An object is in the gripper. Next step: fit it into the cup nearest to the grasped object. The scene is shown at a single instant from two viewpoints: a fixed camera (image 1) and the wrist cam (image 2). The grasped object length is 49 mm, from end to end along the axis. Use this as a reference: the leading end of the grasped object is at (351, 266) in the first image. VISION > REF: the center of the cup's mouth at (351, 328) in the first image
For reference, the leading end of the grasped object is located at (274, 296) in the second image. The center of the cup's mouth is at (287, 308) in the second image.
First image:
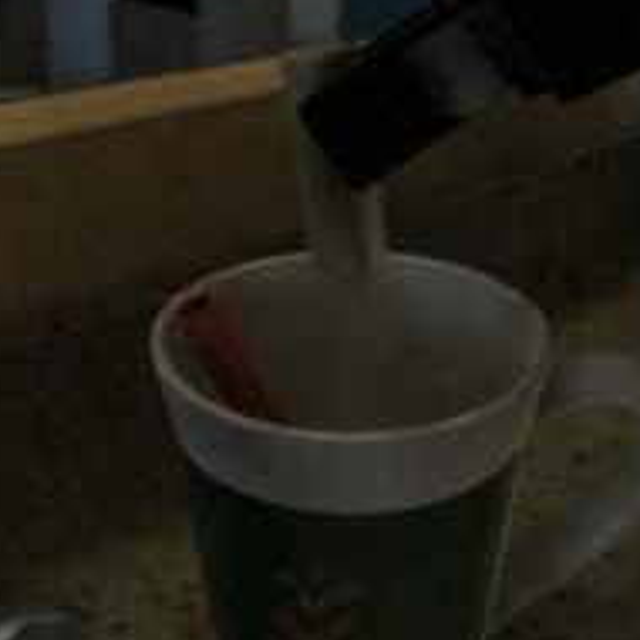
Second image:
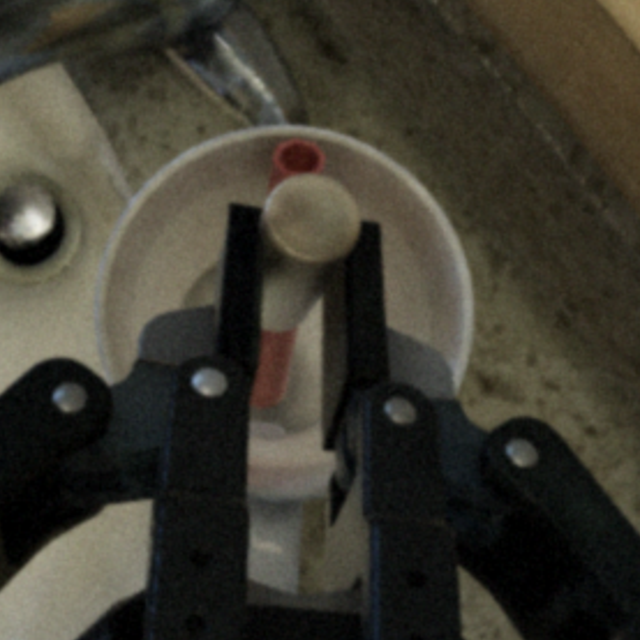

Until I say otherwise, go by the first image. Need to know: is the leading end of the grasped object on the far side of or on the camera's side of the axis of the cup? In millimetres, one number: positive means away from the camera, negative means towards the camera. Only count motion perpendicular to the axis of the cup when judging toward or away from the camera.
-4.0
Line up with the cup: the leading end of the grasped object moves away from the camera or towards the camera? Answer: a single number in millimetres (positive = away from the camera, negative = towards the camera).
+4.0
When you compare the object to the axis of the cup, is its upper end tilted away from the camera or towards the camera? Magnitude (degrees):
away, 4°
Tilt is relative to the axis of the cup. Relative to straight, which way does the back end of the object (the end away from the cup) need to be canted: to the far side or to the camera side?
Camera side
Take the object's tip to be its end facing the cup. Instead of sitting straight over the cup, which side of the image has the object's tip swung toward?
Right
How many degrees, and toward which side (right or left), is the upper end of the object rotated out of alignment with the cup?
9° to the left
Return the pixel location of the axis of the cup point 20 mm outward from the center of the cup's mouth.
(352, 249)
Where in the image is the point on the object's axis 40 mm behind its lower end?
(323, 88)
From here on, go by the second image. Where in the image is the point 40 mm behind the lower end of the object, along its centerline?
(304, 233)
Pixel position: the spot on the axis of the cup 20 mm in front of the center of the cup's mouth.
(293, 297)
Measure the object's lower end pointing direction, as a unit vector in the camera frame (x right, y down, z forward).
[-0.15, 0.33, 0.93]
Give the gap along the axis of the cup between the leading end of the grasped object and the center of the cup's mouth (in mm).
17.5 mm
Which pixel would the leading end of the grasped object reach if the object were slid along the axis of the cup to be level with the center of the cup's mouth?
(271, 306)
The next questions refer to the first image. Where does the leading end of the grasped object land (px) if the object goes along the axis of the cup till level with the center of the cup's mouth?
(351, 336)
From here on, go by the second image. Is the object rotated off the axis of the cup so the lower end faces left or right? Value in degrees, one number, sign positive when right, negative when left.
-5
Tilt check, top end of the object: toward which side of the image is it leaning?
Right
